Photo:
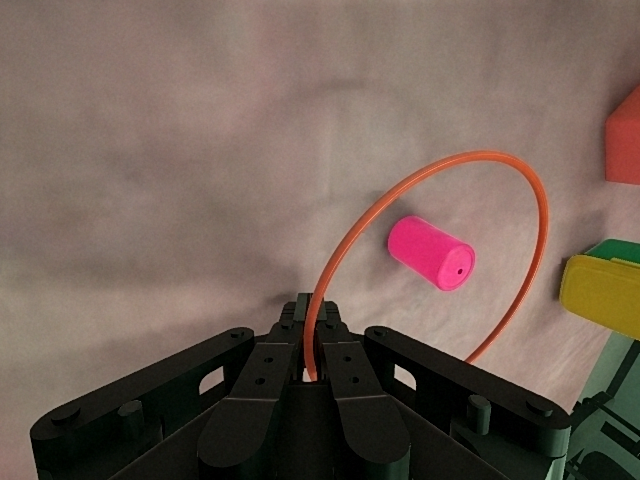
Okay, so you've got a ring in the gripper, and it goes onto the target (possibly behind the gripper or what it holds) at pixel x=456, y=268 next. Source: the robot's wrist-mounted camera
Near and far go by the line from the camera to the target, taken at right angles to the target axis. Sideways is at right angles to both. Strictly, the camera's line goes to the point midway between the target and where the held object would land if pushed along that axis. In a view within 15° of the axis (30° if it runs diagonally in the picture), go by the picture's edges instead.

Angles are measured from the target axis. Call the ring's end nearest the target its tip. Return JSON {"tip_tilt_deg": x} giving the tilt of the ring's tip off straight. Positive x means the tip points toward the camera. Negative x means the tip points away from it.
{"tip_tilt_deg": 2.0}
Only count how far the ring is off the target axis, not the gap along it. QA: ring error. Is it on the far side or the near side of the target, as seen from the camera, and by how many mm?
Near side, 8 mm
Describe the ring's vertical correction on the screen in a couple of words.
Move it up
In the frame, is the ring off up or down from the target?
down
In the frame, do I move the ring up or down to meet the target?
up
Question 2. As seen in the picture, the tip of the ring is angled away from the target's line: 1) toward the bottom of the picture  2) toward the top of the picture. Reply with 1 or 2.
2
